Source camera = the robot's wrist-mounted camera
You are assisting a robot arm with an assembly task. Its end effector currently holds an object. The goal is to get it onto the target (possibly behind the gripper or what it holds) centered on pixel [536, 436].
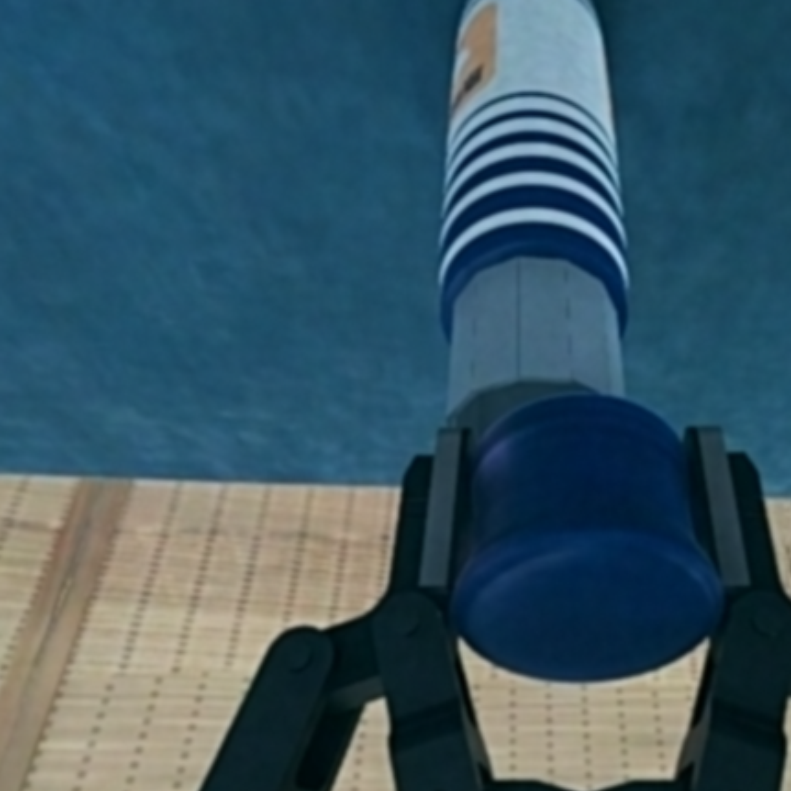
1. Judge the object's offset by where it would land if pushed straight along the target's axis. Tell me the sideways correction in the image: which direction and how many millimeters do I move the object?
Left, 9.0 mm
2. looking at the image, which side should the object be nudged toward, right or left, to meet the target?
left
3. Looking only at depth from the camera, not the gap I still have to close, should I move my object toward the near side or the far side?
Toward the near side.
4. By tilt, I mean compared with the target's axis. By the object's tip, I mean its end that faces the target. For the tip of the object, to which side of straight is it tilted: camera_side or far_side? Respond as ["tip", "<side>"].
["tip", "far_side"]
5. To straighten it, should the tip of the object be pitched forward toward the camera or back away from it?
The tip should be pitched forward toward the camera.
